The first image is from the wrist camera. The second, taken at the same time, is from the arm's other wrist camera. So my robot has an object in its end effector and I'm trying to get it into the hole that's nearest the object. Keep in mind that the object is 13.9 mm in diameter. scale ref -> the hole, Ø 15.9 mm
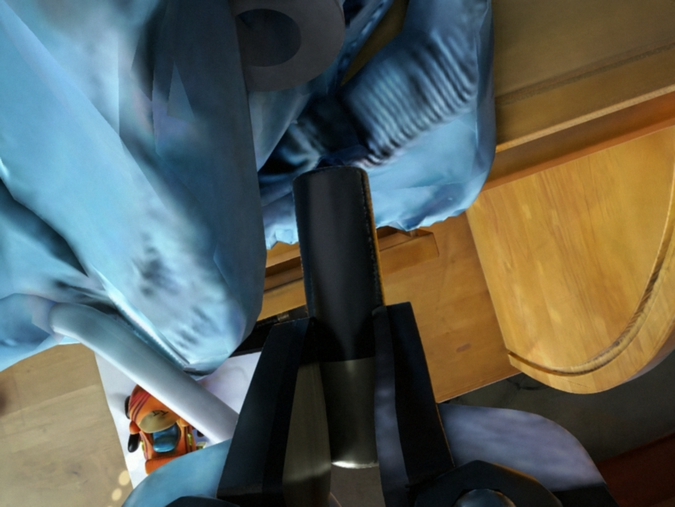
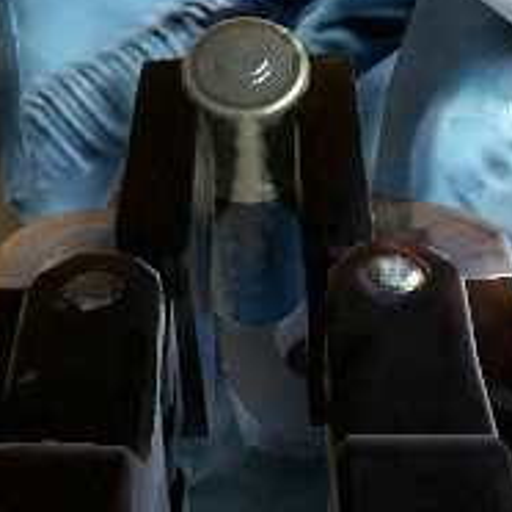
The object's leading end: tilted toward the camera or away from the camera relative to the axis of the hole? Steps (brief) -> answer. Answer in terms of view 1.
If it were straight, the object would be seen about 64° from end-on
It's seen about 76° from end-on
Its tail end leans 76 - 64 = 12° away from the camera, so its leading end points toward the camera
Answer: toward
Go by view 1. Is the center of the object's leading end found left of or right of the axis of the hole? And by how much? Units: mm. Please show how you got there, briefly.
Leading end at [329, 175], hole at [263, 40]
Gap along the axis ≈ 33.0 mm
Pushed straight in, it lands at [310, 26]
Its miss has a component of 48.1 px right
Scale that way ≈ 4.95 px/mm
Offset = 48.1 / 4.95 = 9.7 mm
Answer: 9.7 mm right
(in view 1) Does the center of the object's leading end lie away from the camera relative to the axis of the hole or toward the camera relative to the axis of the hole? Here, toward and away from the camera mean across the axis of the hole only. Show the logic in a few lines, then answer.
View 1: leading end at [329, 175], hole at [263, 40]
View 2: leading end at [256, 283], hole at [327, 334]
Let g be the gap along the axis, d the offset away from view 1's camera, and s the offset to the right in view 1
s ≈ 9.7 mm
In view 1 it looks 22.4 mm out along the axis: 0.74 g + 0.67 d - 0.04 s = 22.4
In view 2 it looks 6.1 mm out along the axis: 0.24 g + 0.97 d + 0.06 s = 6.1
Solving: g = 33.0 mm, d = -2.5 mm
Answer: toward
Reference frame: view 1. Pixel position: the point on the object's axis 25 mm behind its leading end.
[347, 314]
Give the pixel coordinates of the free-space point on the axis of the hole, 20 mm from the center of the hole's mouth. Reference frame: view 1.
[271, 125]
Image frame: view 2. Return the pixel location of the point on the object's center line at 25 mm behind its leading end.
[251, 183]
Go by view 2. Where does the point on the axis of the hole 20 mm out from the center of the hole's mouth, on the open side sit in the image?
[329, 299]
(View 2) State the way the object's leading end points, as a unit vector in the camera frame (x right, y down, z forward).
[0.06, 0.65, 0.76]
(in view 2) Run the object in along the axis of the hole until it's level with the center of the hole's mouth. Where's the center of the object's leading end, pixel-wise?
[263, 343]
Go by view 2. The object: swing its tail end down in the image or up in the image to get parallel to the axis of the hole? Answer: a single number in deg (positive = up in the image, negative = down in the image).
-12
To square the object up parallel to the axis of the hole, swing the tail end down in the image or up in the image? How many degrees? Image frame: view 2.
12° down
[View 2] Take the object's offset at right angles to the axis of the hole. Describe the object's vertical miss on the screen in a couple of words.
Too far down
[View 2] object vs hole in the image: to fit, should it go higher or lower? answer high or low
high
